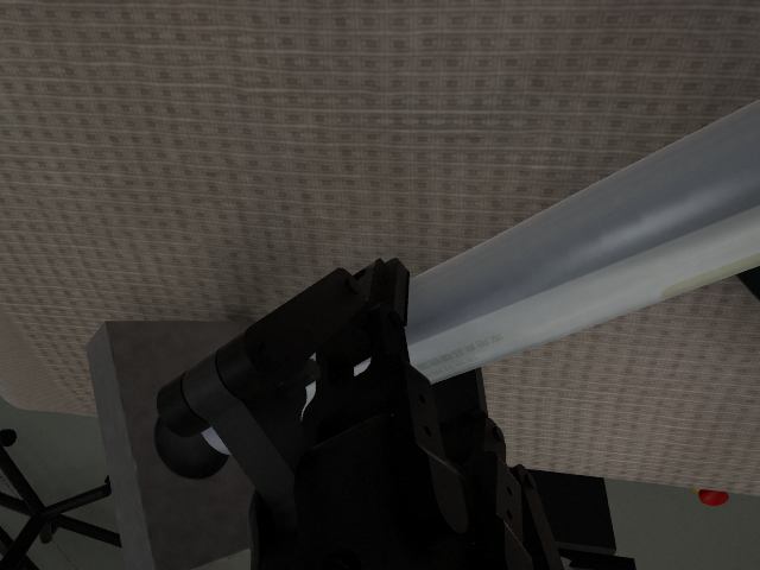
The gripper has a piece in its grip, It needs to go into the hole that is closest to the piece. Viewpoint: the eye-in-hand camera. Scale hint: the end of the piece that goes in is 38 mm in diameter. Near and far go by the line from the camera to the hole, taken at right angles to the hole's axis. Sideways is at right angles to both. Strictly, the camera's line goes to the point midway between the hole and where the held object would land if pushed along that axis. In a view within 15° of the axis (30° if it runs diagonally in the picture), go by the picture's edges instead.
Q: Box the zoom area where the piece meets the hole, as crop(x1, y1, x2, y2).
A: crop(130, 360, 310, 540)
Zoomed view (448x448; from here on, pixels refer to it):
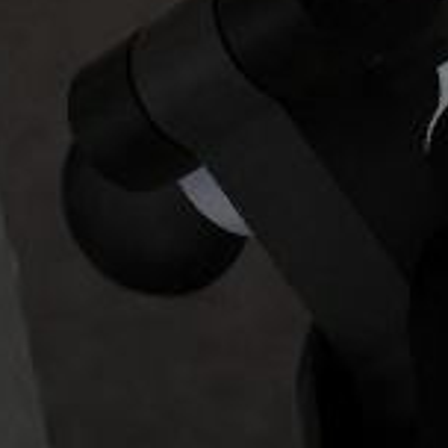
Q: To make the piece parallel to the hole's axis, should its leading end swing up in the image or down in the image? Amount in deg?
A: down, 10°
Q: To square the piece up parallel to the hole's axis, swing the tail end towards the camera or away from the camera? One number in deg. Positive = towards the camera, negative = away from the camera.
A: 0
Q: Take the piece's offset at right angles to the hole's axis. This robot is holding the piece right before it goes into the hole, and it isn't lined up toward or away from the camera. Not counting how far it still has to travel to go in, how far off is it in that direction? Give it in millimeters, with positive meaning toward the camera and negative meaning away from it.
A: -9.9 mm
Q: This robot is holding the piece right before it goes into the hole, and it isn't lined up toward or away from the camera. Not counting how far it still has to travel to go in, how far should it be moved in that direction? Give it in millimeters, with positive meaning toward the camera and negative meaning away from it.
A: +9.9 mm
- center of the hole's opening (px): (161, 192)
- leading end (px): (248, 136)
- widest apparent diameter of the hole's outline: 205 px
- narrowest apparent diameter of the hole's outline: 185 px
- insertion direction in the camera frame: [-0.65, 0.53, 0.54]
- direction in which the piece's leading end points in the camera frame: [-0.75, 0.39, 0.54]
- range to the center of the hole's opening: 28.5 cm
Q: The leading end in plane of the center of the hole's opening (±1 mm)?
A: no
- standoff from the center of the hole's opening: 17.8 mm
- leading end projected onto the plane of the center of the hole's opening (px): (202, 171)
